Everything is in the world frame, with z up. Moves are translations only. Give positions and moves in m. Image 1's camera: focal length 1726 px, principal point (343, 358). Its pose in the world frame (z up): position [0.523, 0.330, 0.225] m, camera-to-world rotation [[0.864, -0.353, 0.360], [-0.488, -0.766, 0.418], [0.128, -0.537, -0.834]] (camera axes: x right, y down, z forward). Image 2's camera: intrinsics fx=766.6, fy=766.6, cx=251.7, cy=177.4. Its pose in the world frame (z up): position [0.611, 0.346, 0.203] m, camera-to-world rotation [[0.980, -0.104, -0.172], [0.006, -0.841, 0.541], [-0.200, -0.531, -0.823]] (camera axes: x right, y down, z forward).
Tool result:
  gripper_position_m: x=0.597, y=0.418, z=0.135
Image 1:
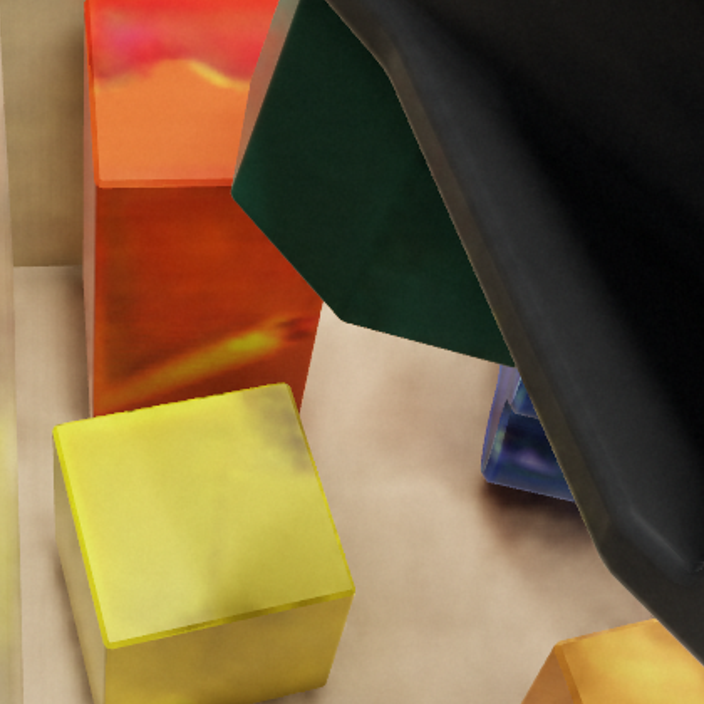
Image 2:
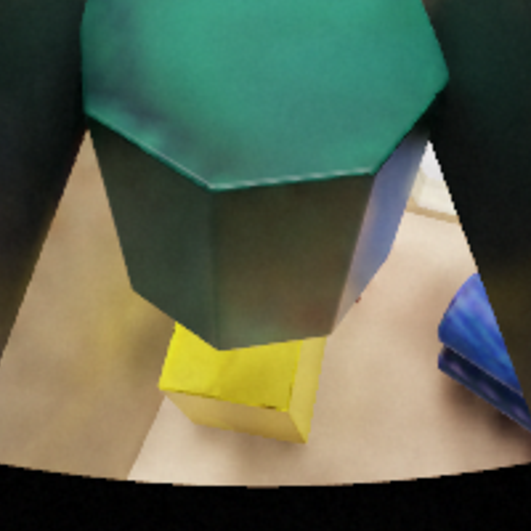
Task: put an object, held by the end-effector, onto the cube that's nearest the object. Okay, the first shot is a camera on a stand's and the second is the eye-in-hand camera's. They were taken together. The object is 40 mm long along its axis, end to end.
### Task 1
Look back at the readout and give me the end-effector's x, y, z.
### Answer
x=0.597, y=0.418, z=0.135
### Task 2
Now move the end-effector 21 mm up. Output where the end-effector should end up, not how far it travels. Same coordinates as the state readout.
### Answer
x=0.597, y=0.418, z=0.156
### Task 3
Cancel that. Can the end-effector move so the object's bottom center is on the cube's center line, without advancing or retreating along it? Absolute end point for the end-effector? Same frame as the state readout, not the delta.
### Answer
x=0.581, y=0.425, z=0.135
